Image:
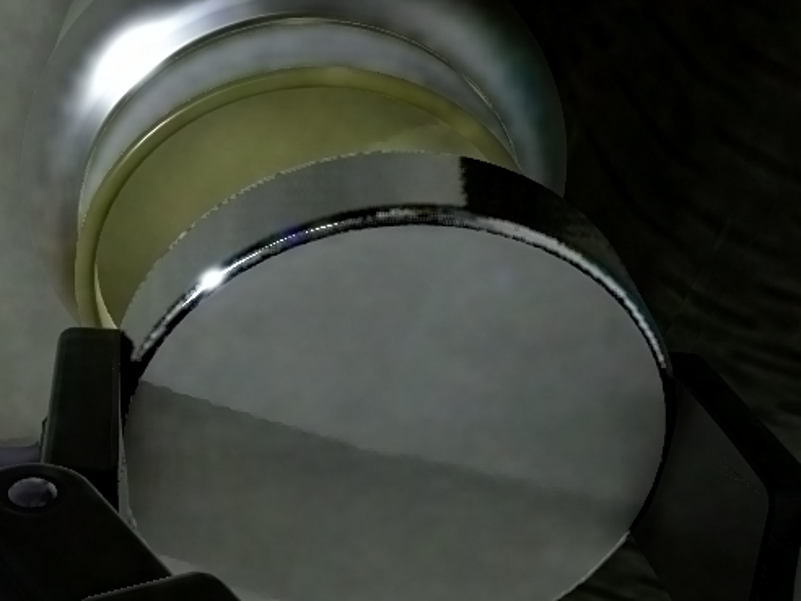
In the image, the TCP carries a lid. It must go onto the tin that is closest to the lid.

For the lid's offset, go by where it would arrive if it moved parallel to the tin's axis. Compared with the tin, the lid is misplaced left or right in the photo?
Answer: Right

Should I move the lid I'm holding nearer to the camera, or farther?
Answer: I should move it nearer.

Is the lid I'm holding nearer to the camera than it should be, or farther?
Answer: It's farther than it should be.

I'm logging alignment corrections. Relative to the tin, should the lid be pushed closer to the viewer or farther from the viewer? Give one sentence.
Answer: It should be pushed closer to the viewer.
